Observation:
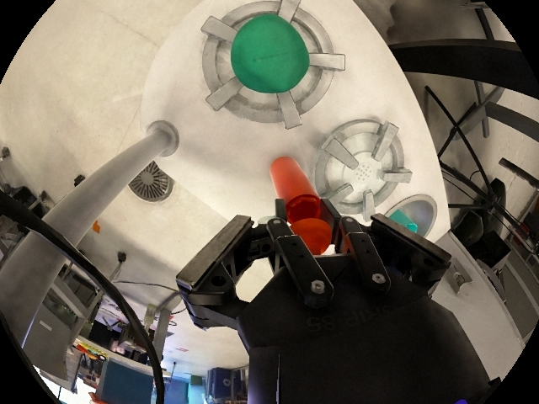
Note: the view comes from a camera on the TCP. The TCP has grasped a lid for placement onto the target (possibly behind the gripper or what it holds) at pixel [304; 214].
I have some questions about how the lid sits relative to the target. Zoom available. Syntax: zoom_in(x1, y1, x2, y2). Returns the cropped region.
zoom_in(250, 170, 360, 280)
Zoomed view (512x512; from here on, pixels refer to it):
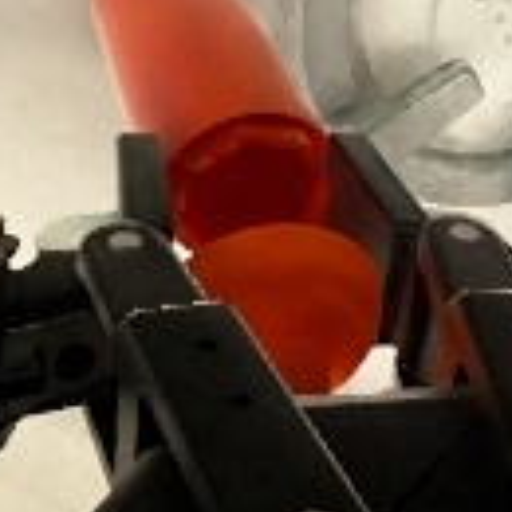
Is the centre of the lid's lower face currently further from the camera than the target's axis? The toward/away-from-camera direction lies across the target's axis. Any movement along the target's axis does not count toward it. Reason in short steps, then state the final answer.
Leading end at (267, 310), target at (253, 204)
Gap along the axis ≈ 28.6 mm
Pushed straight on, it lands at (234, 199)
Its miss has a component of 11.4 px nearer to the camera
Scale that way ≈ 4.4 px/mm
Offset = 11.4 / 4.4 = 2.6 mm
=> No
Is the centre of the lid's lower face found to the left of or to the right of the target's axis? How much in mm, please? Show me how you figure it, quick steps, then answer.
Leading end at (267, 310), target at (253, 204)
Gap along the axis ≈ 28.6 mm
Pushed straight on, it lands at (234, 199)
Its miss has a component of 17.2 px to the left
Scale that way ≈ 5.68 px/mm
Offset = 17.2 / 5.68 = 3.0 mm
=> Left, 3.0 mm
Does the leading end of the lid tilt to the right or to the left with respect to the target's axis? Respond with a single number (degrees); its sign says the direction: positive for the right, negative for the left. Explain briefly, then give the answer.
Leading end at (267, 310)
10 mm back along its center line: (278, 358)
If it were straight, that would be at (281, 357)
The difference has a component of 3.7 px to the left
At about 6.94 px/mm, that's 3.7 / 6.94 = 0.5 mm
Its tail end leans asin(0.5 / 10) = 3° that way, so its leading end points to the right
=> +3
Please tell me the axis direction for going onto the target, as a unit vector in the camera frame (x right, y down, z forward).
[-0.06, -0.55, 0.83]
